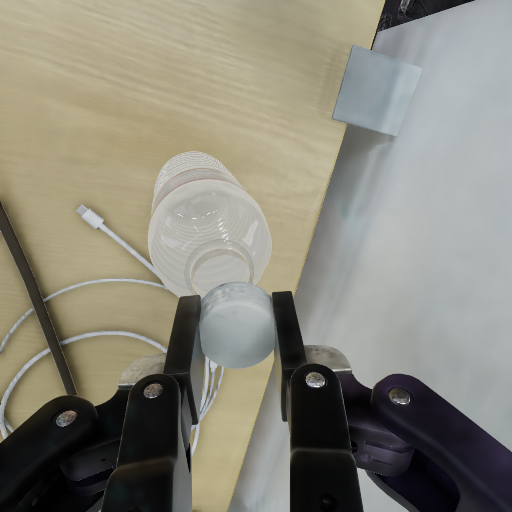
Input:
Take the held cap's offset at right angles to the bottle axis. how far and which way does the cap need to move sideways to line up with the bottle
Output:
1.4 mm left

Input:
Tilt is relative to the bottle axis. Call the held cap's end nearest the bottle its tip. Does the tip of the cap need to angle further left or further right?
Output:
Further left

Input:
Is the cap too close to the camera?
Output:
No.

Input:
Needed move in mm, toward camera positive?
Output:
2.2 mm

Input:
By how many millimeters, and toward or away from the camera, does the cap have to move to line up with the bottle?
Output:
2.2 mm toward the camera.
